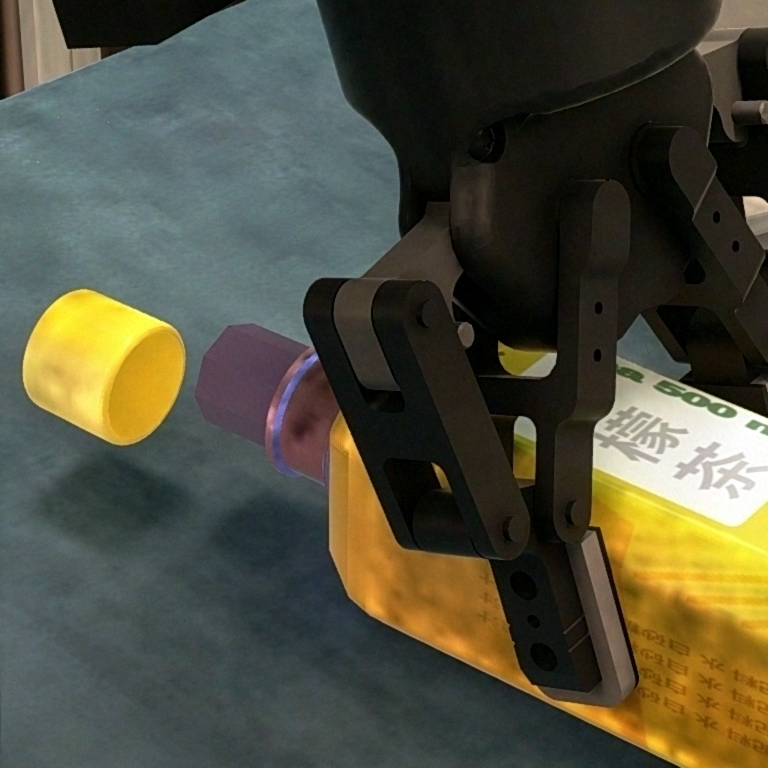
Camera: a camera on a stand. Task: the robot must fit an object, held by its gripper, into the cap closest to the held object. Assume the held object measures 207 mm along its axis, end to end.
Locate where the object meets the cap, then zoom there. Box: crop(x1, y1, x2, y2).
crop(40, 240, 380, 580)
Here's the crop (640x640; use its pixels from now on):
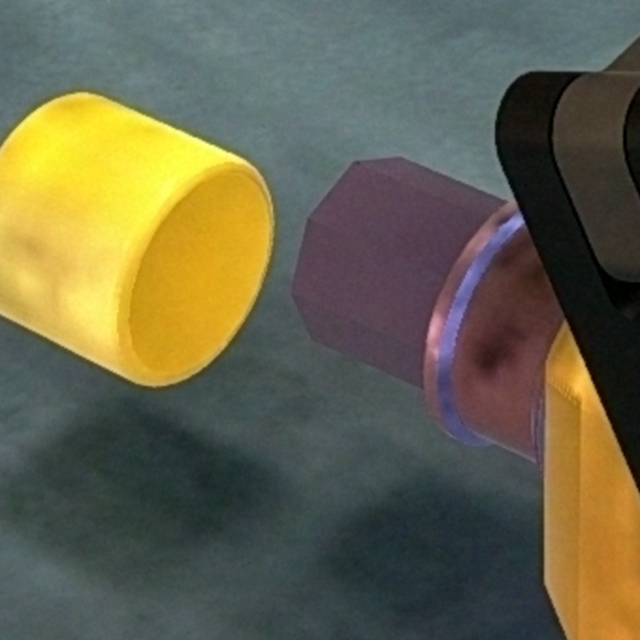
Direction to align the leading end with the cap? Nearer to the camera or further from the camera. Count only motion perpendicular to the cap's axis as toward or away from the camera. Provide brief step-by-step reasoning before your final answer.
Leading end at (354, 247), cap at (199, 275)
Gap along the axis ≈ 11.9 mm
Pushed straight in, it lands at (278, 212)
Its miss has a component of 44.4 px further from the camera
Scale that way ≈ 4.51 px/mm
Offset = 44.4 / 4.51 = 9.8 mm
Answer: Nearer
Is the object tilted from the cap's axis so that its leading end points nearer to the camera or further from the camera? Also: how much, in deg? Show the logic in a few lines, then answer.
If it were straight, the object would be seen about 58° from end-on
It's seen about 58° from end-on
Its rear end leans 58 - 58 = 0°
Answer: 0°
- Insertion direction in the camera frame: [-0.80, -0.36, 0.48]
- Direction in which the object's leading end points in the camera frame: [-0.80, -0.35, 0.49]
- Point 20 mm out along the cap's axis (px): (329, 336)
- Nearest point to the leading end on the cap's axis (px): (276, 311)
